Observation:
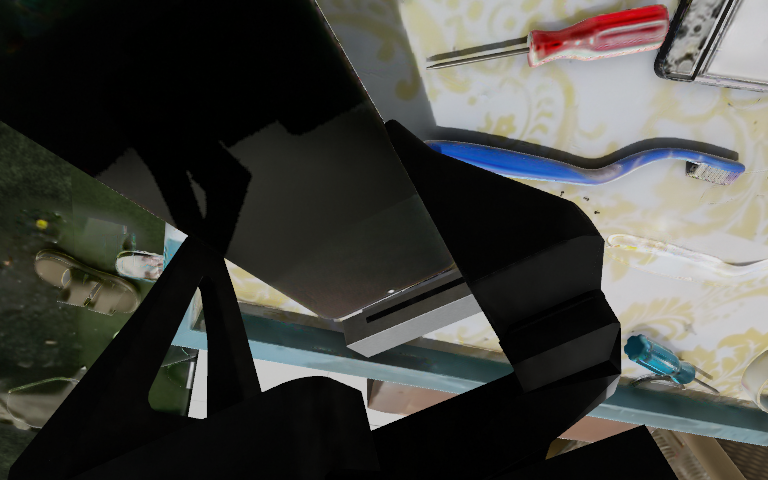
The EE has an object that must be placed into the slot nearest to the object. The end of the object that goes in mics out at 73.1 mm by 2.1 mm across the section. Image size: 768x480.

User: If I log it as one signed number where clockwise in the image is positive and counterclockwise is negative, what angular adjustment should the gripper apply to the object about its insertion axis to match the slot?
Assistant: 2°
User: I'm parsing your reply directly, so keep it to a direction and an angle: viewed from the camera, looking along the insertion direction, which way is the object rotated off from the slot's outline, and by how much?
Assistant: counterclockwise 2°
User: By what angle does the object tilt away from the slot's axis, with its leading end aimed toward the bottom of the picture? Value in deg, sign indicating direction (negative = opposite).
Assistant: 1
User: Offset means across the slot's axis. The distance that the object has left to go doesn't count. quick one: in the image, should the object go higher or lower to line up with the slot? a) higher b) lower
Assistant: a
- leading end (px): x=394, y=292
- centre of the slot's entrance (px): x=425, y=295
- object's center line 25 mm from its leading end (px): x=373, y=272
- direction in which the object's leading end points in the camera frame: [0.39, 0.47, 0.79]
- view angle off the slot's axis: 27°
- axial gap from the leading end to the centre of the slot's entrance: 32 mm
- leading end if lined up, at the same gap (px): x=405, y=274
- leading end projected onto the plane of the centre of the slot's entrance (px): x=415, y=312
